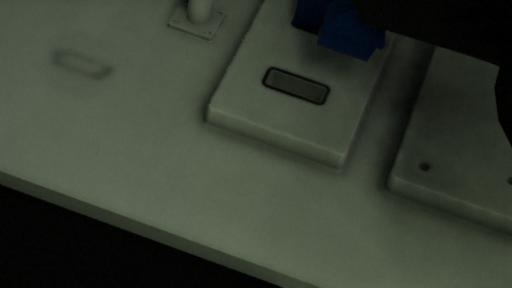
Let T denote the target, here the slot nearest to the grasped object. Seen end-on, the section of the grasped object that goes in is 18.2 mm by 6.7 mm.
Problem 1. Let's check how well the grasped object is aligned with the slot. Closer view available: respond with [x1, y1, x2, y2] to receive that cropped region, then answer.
[230, 0, 410, 180]
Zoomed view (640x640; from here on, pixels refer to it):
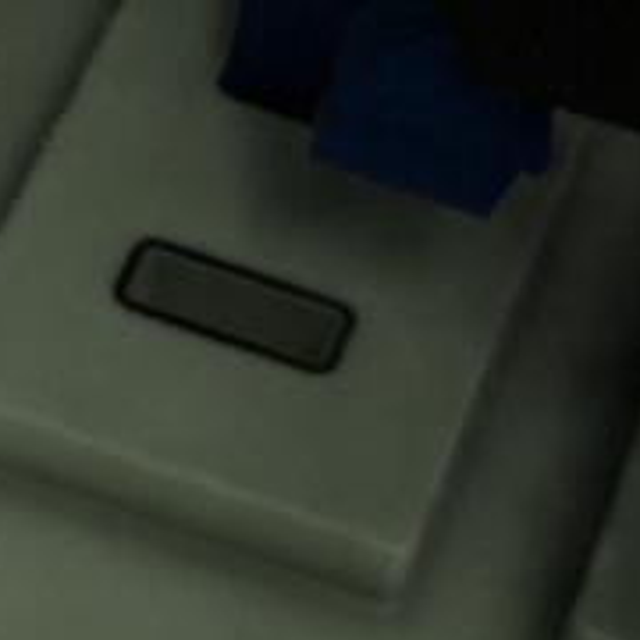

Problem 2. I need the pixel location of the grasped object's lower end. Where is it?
(401, 162)

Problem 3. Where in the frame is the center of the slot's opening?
(235, 305)

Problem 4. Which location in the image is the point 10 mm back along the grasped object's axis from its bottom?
(442, 99)

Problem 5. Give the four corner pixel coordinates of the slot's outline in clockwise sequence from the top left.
(152, 249), (339, 314), (318, 361), (129, 296)

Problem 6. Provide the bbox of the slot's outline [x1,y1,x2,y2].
[129, 249, 339, 361]

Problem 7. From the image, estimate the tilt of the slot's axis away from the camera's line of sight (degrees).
48

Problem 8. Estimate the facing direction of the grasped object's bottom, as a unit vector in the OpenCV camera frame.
[-0.33, 0.53, 0.78]

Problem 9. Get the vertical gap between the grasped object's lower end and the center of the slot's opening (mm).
24.8

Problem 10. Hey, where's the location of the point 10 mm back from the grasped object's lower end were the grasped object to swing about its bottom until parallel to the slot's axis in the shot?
(424, 82)

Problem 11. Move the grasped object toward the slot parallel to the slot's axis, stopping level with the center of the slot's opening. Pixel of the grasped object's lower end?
(347, 352)

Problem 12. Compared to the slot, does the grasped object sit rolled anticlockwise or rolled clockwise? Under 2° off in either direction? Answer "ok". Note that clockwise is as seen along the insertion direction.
Anticlockwise

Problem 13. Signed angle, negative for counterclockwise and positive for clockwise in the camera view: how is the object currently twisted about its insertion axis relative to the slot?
-12°

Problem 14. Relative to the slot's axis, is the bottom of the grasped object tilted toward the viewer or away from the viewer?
Away

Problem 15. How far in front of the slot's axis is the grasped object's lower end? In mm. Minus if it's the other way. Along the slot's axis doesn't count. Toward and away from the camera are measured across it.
2.4

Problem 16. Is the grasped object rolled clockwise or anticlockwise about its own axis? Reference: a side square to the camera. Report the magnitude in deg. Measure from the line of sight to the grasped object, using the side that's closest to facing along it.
19° anticlockwise

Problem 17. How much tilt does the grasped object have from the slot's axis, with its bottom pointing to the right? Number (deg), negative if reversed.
-12

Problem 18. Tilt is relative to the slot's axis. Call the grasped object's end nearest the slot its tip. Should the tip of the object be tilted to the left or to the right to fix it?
The tip should be tilted to the right.
